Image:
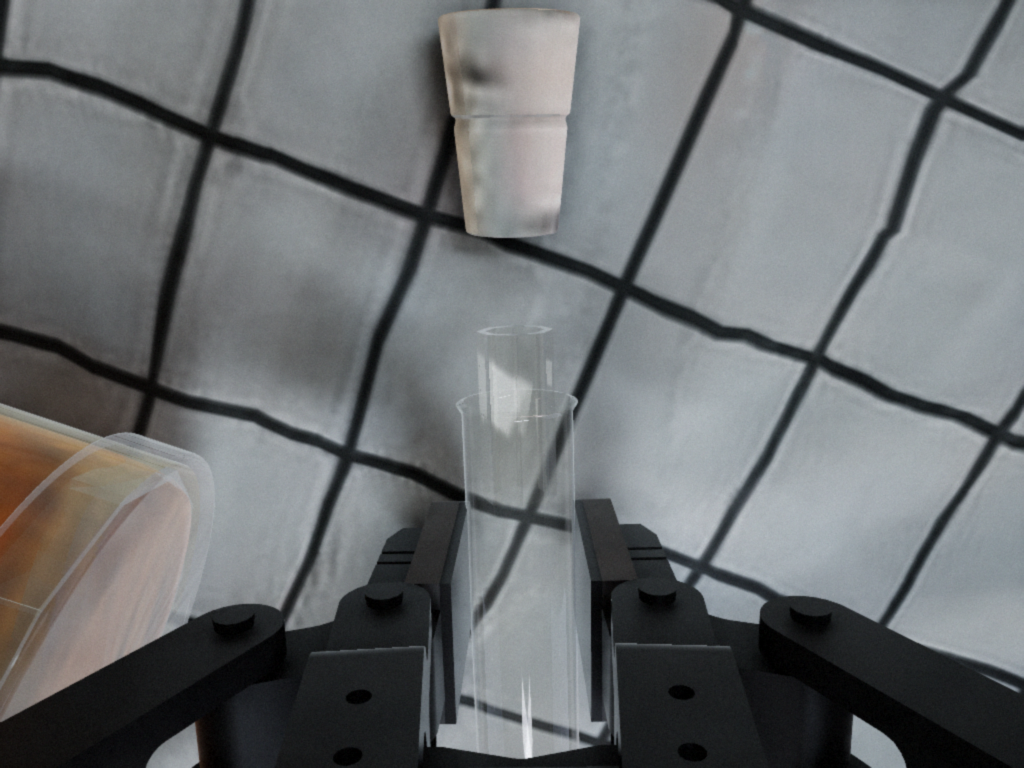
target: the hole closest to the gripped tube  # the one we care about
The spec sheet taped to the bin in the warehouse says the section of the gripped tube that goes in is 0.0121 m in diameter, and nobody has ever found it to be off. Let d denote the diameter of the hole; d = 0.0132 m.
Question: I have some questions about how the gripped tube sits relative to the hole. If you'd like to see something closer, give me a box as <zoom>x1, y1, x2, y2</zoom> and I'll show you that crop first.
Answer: <zoom>270, 180, 760, 670</zoom>
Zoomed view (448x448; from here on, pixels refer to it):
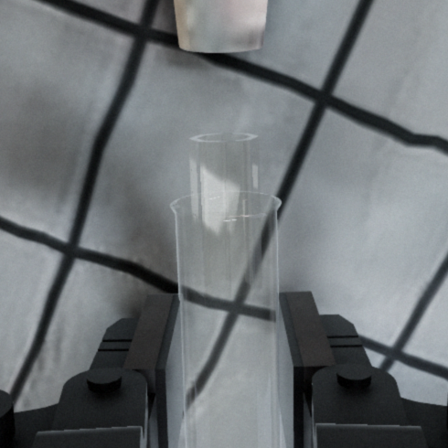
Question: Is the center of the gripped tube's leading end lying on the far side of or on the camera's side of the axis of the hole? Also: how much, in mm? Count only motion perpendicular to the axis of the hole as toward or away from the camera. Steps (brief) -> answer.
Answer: Leading end at (223, 137), hole at (221, 47)
Gap along the axis ≈ 16.8 mm
Pushed straight in, it lands at (222, 45)
Its miss has a component of 1.6 px away from the camera
Scale that way ≈ 0.73 px/mm
Offset = 1.6 / 0.73 = 2.2 mm
Final answer: 2.2 mm to the far side
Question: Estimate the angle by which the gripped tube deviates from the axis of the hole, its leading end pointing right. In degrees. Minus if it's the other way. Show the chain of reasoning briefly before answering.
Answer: Leading end at (223, 137)
50 mm back along its center line: (231, 388)
If it were straight, that would be at (227, 375)
The difference has a component of 4.3 px right
At about 4.98 px/mm, that's 4.3 / 4.98 = 0.9 mm
Its tail end leans asin(0.9 / 50) = 1° that way, so its leading end points left
Final answer: -1
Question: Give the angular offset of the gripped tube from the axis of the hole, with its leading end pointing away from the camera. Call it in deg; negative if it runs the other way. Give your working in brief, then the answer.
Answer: Leading end at (223, 137)
50 mm back along its center line: (231, 388)
If it were straight, that would be at (227, 375)
The difference has a component of 14.6 px towards the camera
At about 2.69 px/mm, that's 14.6 / 2.69 = 5.4 mm
Its tail end leans asin(5.4 / 50) = 6° that way, so its leading end points away from the camera
Final answer: 6
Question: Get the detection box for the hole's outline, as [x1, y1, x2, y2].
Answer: [183, 42, 258, 52]
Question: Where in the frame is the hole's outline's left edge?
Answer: (183, 48)
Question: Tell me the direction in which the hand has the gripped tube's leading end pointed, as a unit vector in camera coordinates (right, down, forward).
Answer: [-0.03, -0.98, -0.20]
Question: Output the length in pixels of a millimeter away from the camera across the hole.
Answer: 0.7
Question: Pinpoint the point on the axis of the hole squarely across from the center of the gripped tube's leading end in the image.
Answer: (222, 140)
